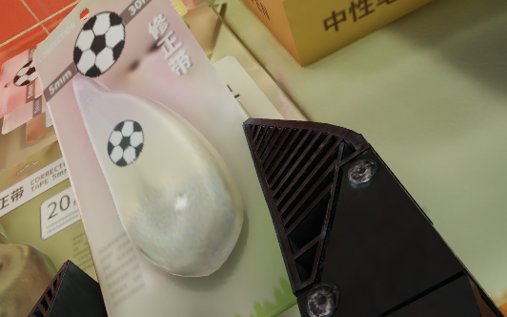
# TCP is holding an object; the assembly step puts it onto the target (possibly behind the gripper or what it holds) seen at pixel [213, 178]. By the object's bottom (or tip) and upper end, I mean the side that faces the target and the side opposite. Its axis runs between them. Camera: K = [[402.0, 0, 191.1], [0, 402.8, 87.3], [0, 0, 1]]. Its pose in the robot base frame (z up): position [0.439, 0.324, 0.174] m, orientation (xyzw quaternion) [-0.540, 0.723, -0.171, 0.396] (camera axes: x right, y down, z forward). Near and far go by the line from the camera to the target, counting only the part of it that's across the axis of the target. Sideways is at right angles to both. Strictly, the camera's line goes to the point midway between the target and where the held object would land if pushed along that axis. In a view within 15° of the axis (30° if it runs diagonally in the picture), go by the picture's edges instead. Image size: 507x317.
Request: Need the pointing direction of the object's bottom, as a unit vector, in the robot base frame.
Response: [0.36, -0.22, -0.91]
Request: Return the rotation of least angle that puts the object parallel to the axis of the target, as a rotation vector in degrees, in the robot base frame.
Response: [13, 21, 0]
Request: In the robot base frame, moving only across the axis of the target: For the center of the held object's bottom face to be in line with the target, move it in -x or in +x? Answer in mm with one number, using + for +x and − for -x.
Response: 5.8
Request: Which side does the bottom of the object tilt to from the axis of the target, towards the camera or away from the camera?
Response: away
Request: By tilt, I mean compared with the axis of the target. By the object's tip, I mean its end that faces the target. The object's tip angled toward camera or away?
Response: away
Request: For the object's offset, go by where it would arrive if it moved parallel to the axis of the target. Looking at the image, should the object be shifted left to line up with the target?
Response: No
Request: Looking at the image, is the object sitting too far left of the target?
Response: Yes
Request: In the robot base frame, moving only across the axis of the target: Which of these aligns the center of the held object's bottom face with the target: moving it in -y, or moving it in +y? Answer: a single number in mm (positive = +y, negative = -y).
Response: -13.0
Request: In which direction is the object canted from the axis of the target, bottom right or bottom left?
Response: right
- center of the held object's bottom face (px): (138, 127)
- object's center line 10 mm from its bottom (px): (122, 121)
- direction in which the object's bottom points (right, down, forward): [0.52, 0.30, 0.80]
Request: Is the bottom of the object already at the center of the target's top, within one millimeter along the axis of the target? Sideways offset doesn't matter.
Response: no
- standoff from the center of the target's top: 55.1 mm
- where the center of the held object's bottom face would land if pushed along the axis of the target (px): (191, 196)
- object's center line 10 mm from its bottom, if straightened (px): (126, 111)
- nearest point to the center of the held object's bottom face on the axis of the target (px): (166, 106)
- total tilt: 25°
